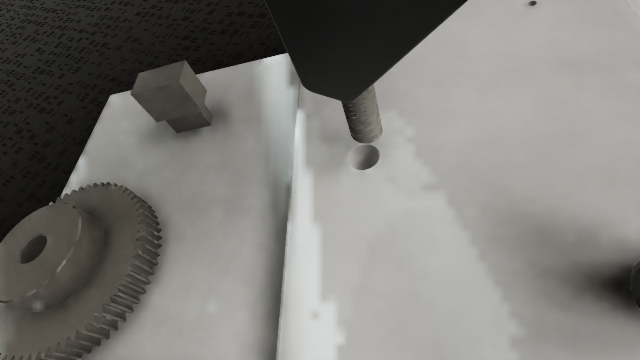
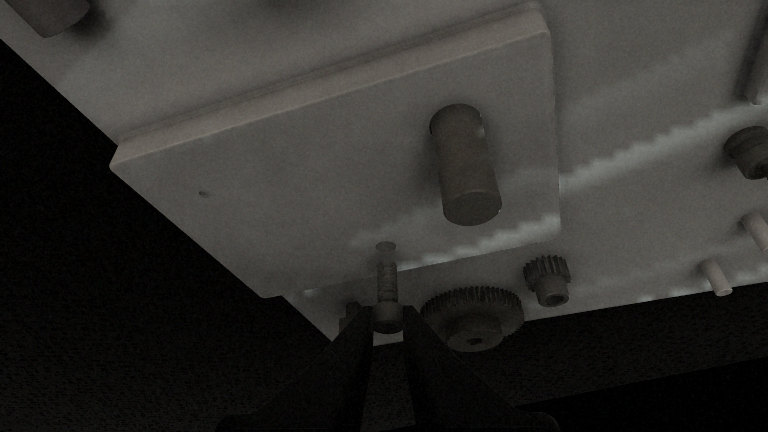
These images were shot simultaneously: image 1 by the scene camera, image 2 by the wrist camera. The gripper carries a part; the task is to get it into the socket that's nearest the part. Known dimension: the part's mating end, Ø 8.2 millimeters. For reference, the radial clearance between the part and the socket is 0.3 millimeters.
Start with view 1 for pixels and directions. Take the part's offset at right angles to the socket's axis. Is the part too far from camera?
No
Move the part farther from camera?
Yes
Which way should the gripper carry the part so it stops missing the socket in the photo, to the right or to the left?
It should carry it to the left.
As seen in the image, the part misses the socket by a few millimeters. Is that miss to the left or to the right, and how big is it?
To the right, 2.7 mm
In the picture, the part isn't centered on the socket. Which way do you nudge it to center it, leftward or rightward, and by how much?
Leftward, 2.7 mm
